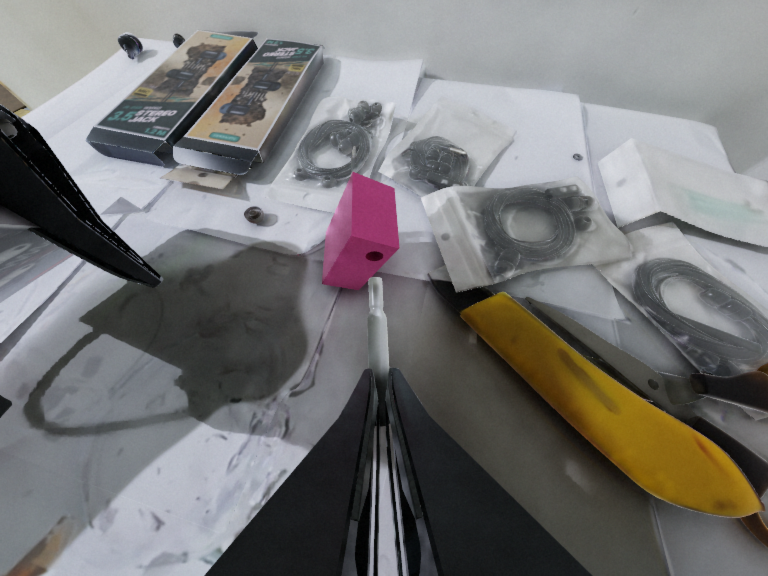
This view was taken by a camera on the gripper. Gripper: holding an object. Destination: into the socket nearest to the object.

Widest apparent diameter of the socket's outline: 18 px
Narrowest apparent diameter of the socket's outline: 10 px
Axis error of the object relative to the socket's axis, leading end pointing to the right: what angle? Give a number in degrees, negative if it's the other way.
-1
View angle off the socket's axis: 57°
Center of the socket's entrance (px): (374, 256)
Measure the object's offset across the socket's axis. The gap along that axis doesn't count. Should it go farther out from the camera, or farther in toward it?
Farther out from the camera, 9 mm.
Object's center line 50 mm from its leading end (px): (380, 397)
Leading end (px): (375, 278)
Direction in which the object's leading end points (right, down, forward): [-0.05, -0.97, 0.25]
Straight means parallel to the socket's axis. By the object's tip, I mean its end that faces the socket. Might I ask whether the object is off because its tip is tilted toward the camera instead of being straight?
Yes
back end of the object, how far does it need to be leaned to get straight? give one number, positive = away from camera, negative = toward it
-10°
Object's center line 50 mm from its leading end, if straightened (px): (378, 399)
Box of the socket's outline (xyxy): [365, 251, 383, 261]
